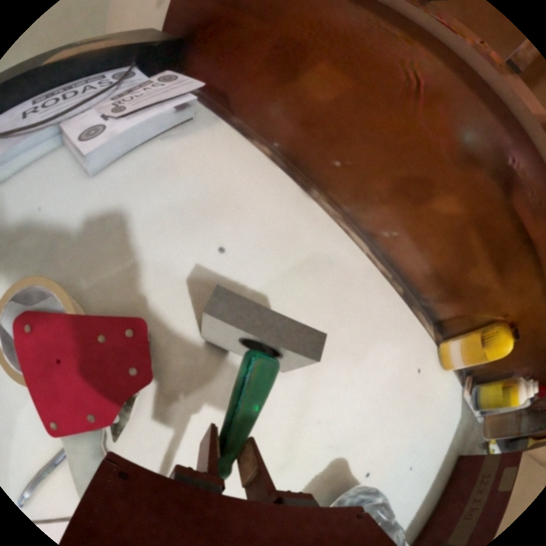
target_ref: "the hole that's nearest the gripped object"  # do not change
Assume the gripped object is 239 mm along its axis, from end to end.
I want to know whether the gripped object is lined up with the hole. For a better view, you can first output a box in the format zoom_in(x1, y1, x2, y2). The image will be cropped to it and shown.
zoom_in(190, 310, 360, 480)
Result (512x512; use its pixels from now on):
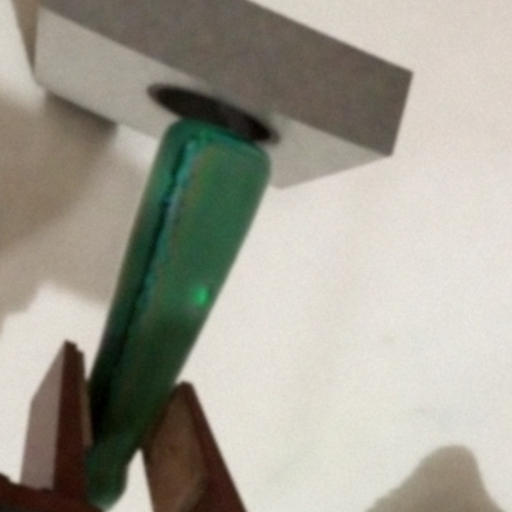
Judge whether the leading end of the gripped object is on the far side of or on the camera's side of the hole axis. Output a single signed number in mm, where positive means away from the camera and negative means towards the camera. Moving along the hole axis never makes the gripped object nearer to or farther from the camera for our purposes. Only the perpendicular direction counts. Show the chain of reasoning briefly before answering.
Leading end at (223, 138), hole at (213, 116)
Gap along the axis ≈ 6.9 mm
Pushed straight in, it lands at (232, 115)
Its miss has a component of 7.6 px towards the camera
Scale that way ≈ 0.95 px/mm
Offset = 7.6 / 0.95 = 8.0 mm
Final answer: -8.0
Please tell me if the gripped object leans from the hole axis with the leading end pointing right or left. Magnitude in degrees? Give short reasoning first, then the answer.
Leading end at (223, 138)
50 mm back along its center line: (158, 311)
If it were straight, that would be at (157, 311)
The difference has a component of 0.6 px right
At about 4.0 px/mm, that's 0.6 / 4.0 = 0.2 mm
Its tail end leans asin(0.2 / 50) = 0° that way
Final answer: 0°
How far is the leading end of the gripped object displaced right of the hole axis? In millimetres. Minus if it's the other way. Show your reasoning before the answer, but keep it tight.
Leading end at (223, 138), hole at (213, 116)
Gap along the axis ≈ 6.9 mm
Pushed straight in, it lands at (232, 115)
Its miss has a component of 17.1 px right
Scale that way ≈ 3.62 px/mm
Offset = 17.1 / 3.62 = 4.7 mm
Final answer: 4.7
